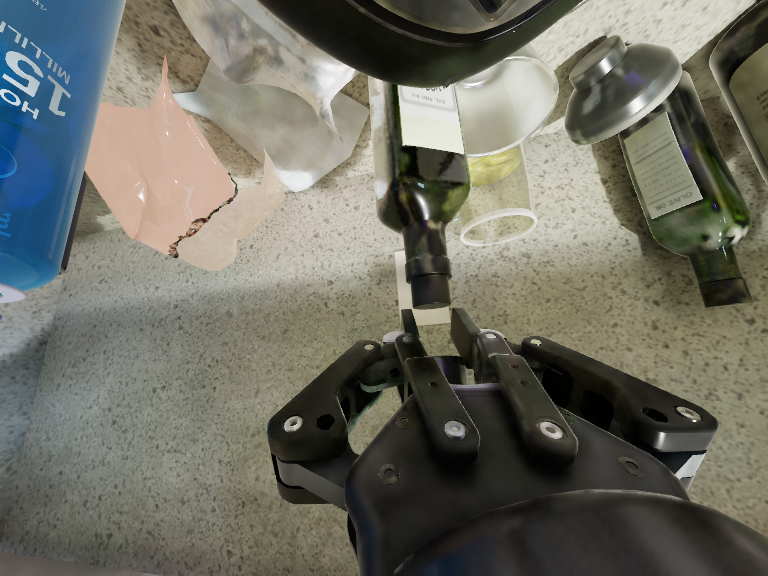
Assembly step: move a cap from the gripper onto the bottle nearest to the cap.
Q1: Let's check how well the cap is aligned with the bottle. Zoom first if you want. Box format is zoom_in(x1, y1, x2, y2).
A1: zoom_in(390, 280, 490, 380)
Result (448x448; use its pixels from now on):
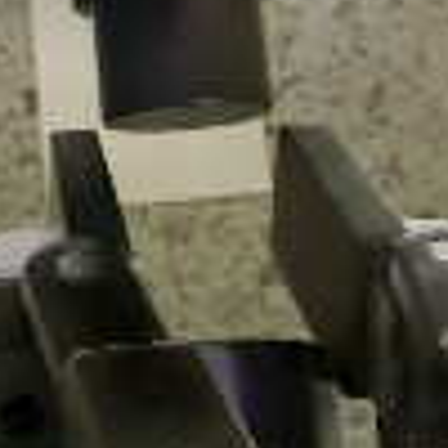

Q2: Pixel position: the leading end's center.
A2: [214, 354]

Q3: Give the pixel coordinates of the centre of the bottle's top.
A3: [187, 119]

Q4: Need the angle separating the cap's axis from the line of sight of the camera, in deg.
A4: 82.5°

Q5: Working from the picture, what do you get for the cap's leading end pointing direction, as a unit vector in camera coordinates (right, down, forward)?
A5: [-0.02, -0.92, 0.39]

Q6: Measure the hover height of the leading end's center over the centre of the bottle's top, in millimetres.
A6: 32.3 mm

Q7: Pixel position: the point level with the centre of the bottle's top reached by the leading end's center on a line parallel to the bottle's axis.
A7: [187, 110]

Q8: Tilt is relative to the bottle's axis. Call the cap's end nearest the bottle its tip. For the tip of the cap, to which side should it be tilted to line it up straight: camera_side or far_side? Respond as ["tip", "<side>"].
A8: ["tip", "camera_side"]

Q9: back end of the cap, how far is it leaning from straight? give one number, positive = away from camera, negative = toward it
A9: -9.6°

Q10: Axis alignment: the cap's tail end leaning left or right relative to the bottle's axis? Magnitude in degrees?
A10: left, 0.8°

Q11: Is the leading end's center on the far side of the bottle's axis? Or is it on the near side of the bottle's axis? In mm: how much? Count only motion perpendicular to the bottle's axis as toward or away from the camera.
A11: Hard to tell from this view: probably between 12.0 mm to the near side and 6.0 mm to the far side. A closer look or another angle would help.
